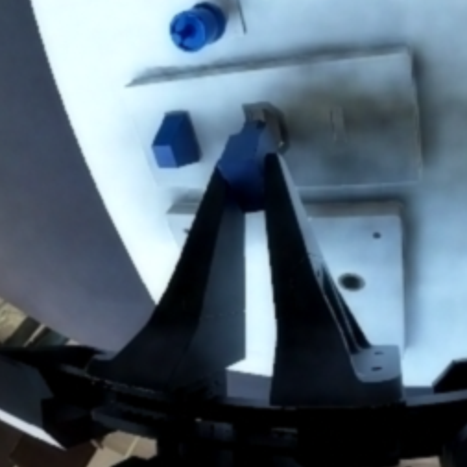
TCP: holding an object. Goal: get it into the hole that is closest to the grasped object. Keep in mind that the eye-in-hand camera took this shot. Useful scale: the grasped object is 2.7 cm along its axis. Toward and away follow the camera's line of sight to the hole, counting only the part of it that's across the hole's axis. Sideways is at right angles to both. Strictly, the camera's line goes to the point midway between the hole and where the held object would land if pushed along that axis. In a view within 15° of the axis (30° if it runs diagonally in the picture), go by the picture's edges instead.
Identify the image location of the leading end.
(262, 139)
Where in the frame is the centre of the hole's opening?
(267, 131)
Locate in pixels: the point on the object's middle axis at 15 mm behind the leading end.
(254, 164)
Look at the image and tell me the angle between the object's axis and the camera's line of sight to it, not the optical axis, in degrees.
36
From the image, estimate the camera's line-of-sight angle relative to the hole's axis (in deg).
33
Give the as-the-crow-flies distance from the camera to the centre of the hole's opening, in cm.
15.3 cm
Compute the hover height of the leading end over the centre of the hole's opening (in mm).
6.7
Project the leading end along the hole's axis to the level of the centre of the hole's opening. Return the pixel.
(267, 130)
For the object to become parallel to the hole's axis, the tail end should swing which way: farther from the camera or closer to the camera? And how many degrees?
1° closer
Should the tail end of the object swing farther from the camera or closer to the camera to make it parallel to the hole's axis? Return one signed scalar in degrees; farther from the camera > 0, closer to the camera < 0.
-1
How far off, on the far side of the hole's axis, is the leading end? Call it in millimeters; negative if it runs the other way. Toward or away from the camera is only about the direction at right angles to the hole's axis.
-0.3
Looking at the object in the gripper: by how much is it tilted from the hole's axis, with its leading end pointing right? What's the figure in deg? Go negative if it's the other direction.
-10
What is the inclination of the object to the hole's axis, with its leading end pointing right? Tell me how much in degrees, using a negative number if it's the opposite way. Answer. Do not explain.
-10
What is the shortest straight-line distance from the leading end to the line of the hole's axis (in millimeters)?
0.3
